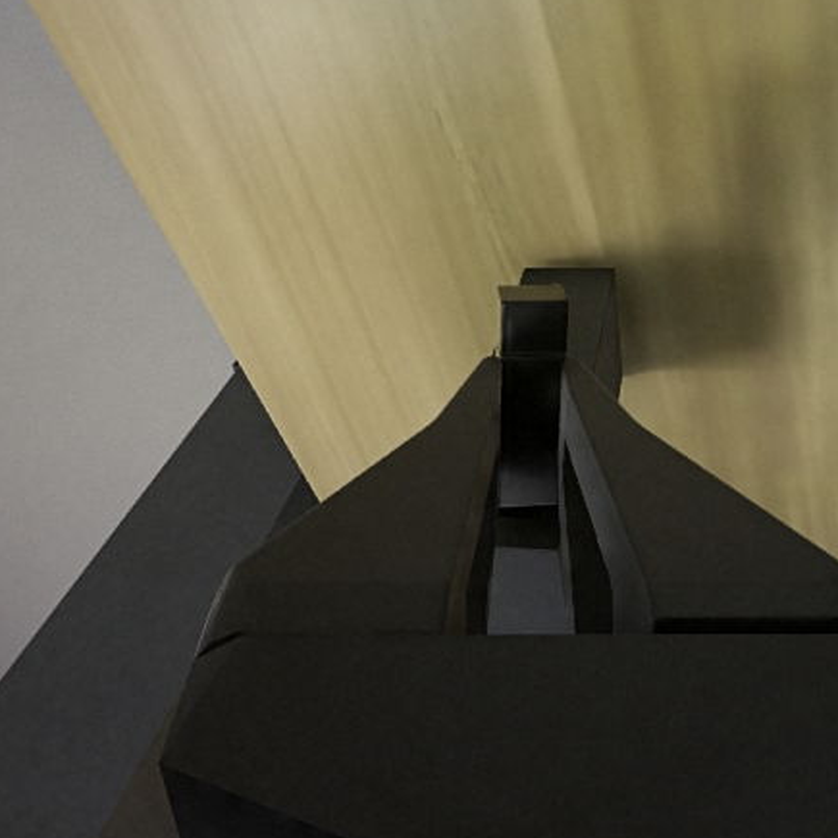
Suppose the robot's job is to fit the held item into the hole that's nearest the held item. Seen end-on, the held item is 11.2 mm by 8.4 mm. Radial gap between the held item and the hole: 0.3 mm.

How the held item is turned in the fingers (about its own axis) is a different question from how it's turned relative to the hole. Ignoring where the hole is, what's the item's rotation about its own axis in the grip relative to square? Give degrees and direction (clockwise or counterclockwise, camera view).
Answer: 6° counterclockwise

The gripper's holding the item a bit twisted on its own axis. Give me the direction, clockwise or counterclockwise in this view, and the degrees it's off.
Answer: Counterclockwise, 6°

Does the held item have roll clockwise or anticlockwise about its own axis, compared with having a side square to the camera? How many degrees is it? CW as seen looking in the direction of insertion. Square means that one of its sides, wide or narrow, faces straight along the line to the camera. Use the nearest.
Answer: 7 degrees anticlockwise

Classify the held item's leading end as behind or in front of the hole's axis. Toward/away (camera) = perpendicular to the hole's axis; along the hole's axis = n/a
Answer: in front

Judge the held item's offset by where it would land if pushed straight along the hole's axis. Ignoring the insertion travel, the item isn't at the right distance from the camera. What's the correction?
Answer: Move it farther from the camera.

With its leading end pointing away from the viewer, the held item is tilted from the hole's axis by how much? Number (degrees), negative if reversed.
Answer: -11

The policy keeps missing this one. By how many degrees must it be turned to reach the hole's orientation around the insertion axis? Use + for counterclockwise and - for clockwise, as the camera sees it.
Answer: -18°

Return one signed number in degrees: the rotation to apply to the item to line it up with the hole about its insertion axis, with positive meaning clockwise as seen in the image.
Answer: 18
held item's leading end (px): (526, 494)
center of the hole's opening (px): (504, 498)
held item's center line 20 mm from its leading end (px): (529, 393)
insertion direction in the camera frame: [0.09, 0.85, 0.51]
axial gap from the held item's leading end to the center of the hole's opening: 3.7 mm
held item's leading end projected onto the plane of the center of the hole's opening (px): (528, 508)
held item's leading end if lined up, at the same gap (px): (501, 484)
